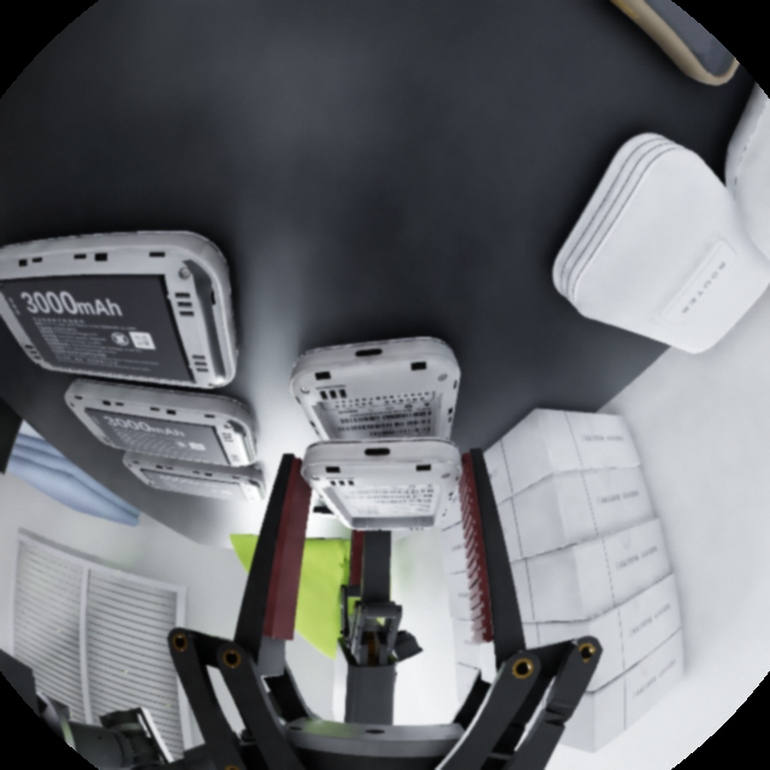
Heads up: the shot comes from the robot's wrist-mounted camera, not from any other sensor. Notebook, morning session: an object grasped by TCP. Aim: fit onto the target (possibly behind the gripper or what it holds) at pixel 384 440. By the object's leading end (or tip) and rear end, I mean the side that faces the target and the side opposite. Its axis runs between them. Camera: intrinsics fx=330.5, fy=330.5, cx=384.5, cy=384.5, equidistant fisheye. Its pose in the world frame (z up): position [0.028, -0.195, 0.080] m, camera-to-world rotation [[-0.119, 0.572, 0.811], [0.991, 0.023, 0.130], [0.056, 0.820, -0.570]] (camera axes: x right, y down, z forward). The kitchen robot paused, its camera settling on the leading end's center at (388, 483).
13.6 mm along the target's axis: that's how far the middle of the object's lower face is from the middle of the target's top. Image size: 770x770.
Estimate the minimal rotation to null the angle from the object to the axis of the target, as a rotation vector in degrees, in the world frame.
[-4, 2, 0]

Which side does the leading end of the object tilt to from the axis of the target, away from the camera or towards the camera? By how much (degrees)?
2 deg away

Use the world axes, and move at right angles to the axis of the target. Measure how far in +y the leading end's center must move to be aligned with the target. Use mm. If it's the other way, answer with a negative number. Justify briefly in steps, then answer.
Move right ≈ -0.3 mm, along [-0.15, 0.99, 0.00]
Move away from the camera ≈ -23.4 mm, along [0.99, 0.15, 0.00]
y: -0.3 × 0.99 + -23.4 × 0.15 = -3.8 mm
Answer: -3.8

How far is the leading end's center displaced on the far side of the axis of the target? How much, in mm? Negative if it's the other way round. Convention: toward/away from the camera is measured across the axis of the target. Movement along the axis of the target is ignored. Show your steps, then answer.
Leading end at (388, 483), target at (384, 440)
Gap along the axis ≈ 13.6 mm
Pushed straight on, it lands at (386, 459)
Its miss has a component of 18.8 px away from the camera
Scale that way ≈ 0.8 px/mm
Offset = 18.8 / 0.8 = 23.5 mm
Answer: +23.5

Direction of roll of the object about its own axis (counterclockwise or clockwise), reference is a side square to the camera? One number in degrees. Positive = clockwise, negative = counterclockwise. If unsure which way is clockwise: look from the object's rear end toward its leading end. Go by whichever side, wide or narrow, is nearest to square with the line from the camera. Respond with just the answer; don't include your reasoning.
-4

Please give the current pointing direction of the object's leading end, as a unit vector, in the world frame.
[0.03, 0.06, -1.00]

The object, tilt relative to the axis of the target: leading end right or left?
right

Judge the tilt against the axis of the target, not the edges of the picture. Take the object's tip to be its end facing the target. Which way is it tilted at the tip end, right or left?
right

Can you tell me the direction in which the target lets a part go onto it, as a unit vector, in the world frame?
[0.00, 0.00, -1.00]

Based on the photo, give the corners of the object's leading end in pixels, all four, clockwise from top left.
(300, 436), (458, 431), (439, 508), (348, 510)

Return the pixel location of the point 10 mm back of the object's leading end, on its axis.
(388, 502)

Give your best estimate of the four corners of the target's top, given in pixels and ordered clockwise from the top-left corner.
(287, 382), (456, 365), (439, 471), (345, 479)

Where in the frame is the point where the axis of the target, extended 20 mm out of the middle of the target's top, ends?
(387, 481)

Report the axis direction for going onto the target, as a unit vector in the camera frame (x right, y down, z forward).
[-0.06, -0.82, 0.57]

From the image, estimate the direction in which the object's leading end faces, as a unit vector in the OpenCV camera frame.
[0.00, -0.80, 0.60]

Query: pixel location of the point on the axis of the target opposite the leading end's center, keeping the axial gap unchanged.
(386, 467)
